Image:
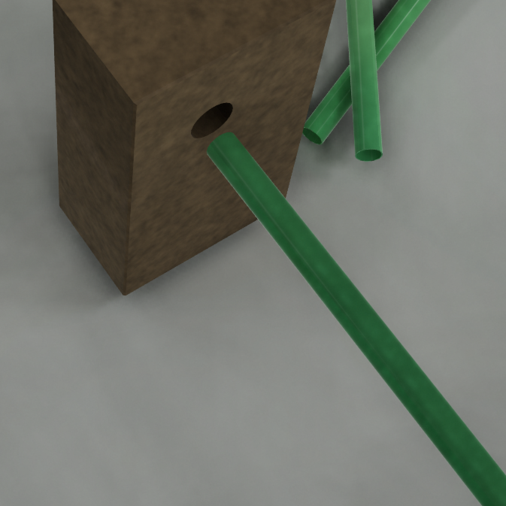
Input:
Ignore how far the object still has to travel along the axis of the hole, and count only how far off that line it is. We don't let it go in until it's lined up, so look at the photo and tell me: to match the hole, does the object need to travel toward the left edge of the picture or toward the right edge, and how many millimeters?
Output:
Toward the right edge, 1.7 mm
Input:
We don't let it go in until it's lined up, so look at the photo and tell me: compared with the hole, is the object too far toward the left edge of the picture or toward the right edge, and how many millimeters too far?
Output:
Toward the left edge, 1.7 mm
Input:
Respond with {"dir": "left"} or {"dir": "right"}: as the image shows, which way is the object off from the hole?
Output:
{"dir": "left"}
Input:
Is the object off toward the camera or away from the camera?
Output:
toward the camera
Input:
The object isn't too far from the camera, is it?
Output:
No, it isn't.
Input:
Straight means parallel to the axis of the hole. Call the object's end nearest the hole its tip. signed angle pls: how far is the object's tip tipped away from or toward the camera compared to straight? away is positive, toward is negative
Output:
+3°
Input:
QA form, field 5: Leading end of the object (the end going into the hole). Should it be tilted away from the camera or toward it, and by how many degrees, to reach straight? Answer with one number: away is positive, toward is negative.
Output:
-3°
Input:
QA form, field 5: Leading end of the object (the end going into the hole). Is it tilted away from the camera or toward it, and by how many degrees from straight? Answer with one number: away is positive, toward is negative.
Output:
3°
